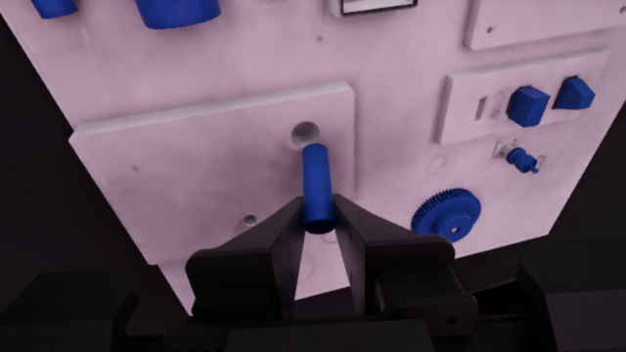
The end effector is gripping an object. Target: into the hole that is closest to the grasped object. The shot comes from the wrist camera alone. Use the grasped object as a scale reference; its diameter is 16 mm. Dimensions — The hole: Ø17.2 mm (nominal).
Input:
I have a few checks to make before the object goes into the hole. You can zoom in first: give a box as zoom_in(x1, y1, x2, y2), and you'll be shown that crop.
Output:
zoom_in(250, 100, 390, 240)
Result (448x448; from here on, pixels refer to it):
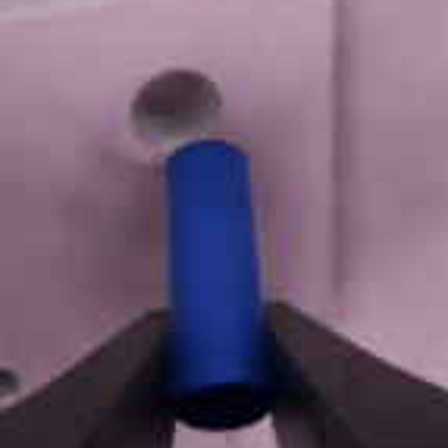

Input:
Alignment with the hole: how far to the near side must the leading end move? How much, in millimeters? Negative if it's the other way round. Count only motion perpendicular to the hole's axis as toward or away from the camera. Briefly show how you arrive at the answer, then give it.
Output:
Leading end at (207, 167), hole at (176, 112)
Gap along the axis ≈ 7.1 mm
Pushed straight in, it lands at (198, 147)
Its miss has a component of 41.4 px to the far side
Scale that way ≈ 4.47 px/mm
Offset = 41.4 / 4.47 = 9.3 mm
Answer: +9.3

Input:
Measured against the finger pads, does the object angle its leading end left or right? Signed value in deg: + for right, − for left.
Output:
0

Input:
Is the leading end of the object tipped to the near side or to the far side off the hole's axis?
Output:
Near side

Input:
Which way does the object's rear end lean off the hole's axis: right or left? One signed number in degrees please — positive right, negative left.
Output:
-15

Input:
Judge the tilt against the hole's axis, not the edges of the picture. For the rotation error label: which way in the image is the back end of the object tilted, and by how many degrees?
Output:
Left, 15°
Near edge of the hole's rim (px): (159, 74)
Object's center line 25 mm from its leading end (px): (213, 277)
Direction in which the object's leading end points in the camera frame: [-0.04, -0.80, 0.61]
